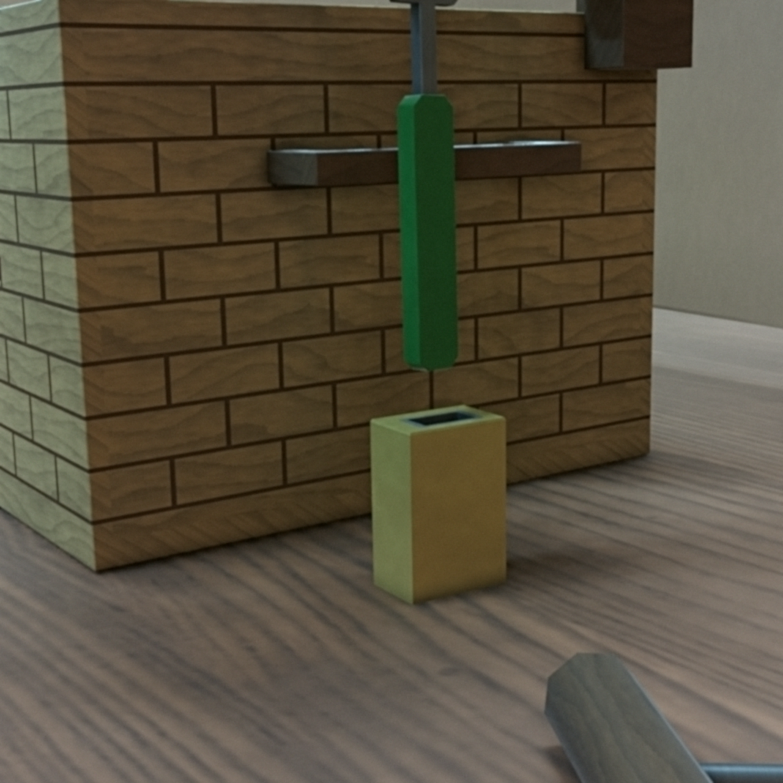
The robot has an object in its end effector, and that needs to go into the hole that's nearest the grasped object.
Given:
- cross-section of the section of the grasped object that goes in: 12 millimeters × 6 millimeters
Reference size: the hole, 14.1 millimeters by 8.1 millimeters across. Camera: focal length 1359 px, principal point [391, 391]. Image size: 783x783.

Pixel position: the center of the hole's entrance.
[441, 418]
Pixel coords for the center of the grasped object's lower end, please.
[431, 368]
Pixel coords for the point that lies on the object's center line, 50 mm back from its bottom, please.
[426, 149]
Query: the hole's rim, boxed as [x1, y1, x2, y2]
[406, 411, 476, 426]
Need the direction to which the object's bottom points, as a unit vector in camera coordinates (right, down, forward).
[0.03, 0.99, 0.15]
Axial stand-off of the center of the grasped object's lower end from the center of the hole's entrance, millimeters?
11.0 mm
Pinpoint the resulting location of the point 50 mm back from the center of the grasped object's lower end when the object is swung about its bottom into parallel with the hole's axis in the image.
[428, 149]
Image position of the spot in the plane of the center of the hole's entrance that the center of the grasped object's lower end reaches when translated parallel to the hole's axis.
[432, 415]
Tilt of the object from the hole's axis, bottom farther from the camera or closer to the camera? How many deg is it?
closer, 3 deg
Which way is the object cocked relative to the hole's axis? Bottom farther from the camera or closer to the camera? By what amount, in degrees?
closer, 3 deg
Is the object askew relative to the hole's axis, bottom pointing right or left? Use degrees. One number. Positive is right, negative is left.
1
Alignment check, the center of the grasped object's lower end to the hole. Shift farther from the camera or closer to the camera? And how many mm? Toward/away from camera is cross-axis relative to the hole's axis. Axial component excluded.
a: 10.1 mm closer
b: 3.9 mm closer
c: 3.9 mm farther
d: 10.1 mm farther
b
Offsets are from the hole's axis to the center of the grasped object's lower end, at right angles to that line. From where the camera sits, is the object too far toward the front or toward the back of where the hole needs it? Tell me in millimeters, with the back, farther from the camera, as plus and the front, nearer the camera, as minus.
+3.9 mm
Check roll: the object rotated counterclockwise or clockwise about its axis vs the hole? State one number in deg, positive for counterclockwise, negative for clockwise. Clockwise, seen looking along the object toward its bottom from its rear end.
7
